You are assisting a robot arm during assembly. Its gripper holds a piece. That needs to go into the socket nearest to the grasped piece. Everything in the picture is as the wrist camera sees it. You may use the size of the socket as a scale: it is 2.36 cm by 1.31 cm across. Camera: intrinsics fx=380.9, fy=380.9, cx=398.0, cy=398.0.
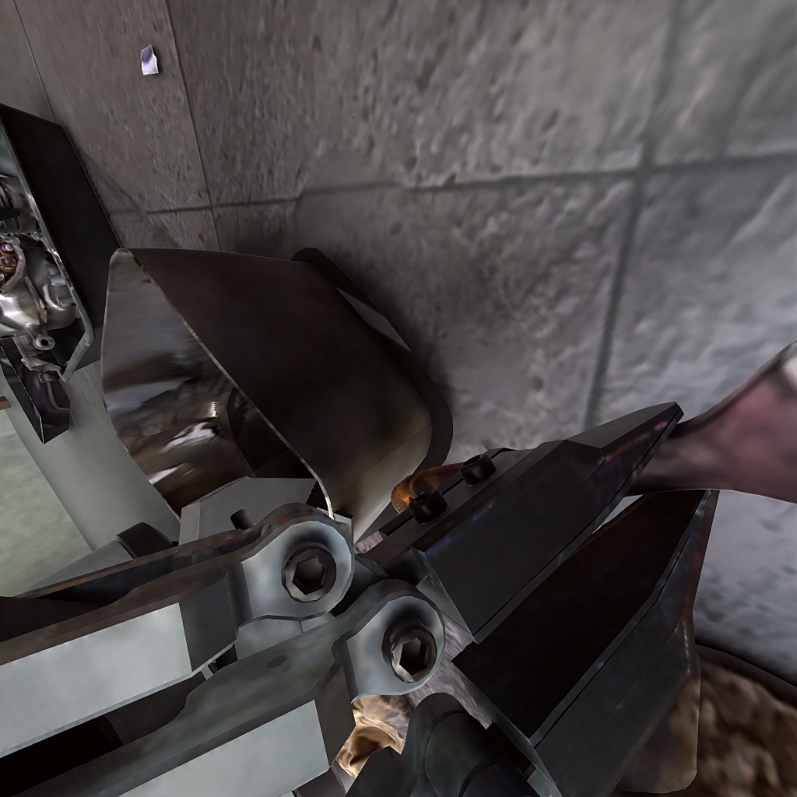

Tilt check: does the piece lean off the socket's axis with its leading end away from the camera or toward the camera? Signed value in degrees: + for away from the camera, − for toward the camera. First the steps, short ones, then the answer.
Leading end at (398, 501)
50 mm back along its center line: (496, 486)
If it were straight, that would be at (509, 483)
The difference has a component of 12.6 px toward the camera
At about 2.03 px/mm, that's 12.6 / 2.03 = 6.2 mm
Its tail end leans asin(6.2 / 50) = 7° that way, so its leading end points away from the camera
Answer: 7

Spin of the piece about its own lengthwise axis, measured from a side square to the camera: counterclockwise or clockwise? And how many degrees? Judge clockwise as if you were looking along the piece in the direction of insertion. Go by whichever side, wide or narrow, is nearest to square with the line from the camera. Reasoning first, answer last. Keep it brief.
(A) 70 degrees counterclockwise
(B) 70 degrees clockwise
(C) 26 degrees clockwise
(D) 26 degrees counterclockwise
Across its leading end, its midline runs from (393, 492) to (404, 510)
Square to the camera, that would run from (397, 490) to (400, 512)
So it's rolled about 26° counterclockwise
Answer: D

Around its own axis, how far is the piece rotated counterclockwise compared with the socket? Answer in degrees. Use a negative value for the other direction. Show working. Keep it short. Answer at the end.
Across its leading end, its midline runs from (393, 492) to (404, 510)
Matched to the socket, that would run from (393, 492) to (403, 510)
So it's rolled about 1° counterclockwise
Answer: 1

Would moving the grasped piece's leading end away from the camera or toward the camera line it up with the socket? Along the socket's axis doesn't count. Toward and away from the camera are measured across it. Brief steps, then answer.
Leading end at (398, 501), socket at (245, 525)
Gap along the axis ≈ 172.7 mm
Pushed straight in, it lands at (241, 526)
Its miss has a component of 4.5 px toward the camera
Scale that way ≈ 1.46 px/mm
Offset = 4.5 / 1.46 = 3.1 mm
Answer: away

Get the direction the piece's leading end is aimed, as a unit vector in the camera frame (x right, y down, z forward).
[-0.54, 0.30, 0.78]

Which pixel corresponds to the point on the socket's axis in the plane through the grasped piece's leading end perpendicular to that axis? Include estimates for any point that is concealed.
(404, 500)
